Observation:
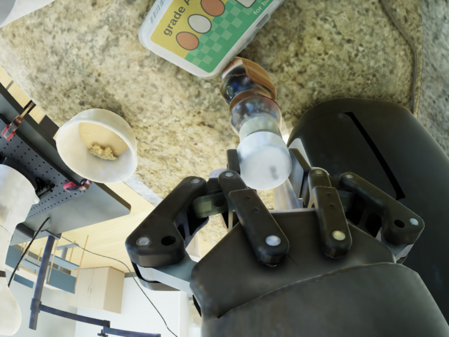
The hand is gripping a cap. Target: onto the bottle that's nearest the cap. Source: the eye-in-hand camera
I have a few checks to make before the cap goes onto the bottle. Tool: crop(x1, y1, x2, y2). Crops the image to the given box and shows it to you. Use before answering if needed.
crop(210, 100, 310, 200)
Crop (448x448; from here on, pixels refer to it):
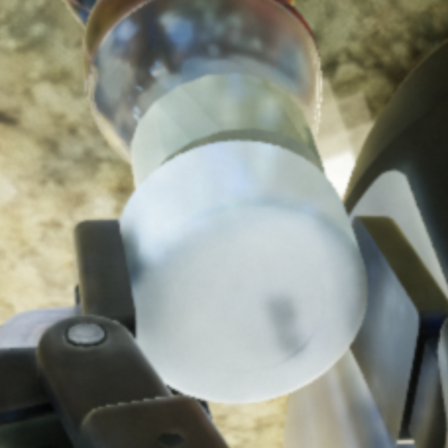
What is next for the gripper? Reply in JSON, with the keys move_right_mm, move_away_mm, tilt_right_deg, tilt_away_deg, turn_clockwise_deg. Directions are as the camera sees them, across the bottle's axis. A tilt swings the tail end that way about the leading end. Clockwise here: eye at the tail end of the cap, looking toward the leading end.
{"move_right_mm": 2.2, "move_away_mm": 3.2, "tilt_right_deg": -1, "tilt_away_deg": 15, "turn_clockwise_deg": 0}
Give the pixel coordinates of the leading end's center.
[232, 248]
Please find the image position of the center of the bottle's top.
[234, 204]
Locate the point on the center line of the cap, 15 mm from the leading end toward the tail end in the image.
[244, 296]
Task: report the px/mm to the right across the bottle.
5.4
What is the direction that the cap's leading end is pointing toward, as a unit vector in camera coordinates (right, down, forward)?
[0.01, -0.55, 0.83]
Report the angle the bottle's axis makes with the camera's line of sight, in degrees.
44°
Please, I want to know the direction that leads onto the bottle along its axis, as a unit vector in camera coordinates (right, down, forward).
[-0.05, -0.75, 0.66]
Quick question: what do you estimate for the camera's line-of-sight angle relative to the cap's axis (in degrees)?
32°
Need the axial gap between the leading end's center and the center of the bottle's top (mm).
13.7 mm
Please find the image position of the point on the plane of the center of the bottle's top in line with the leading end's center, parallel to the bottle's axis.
[220, 194]
